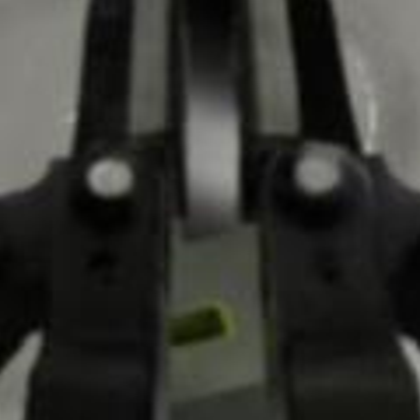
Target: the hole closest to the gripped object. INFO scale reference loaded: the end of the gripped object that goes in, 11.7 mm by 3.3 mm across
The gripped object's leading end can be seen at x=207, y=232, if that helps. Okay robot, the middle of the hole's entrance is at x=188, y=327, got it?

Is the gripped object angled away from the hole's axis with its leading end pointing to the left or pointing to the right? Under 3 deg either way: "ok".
right
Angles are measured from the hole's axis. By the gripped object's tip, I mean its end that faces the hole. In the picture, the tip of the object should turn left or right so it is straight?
left
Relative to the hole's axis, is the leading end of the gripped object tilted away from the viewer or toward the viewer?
away
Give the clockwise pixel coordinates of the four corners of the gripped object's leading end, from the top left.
x=177, y=231, x=232, y=219, x=236, y=232, x=181, y=244
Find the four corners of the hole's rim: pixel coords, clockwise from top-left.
x=150, y=319, x=217, y=305, x=228, y=335, x=159, y=351
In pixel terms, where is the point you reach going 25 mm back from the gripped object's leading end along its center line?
x=207, y=149
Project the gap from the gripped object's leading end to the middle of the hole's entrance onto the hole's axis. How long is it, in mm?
34 mm
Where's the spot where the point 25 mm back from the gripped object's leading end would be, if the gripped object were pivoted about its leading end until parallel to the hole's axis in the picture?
x=223, y=148
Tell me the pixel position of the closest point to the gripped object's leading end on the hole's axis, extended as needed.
x=207, y=232
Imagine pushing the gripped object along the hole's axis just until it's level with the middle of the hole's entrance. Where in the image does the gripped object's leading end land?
x=188, y=327
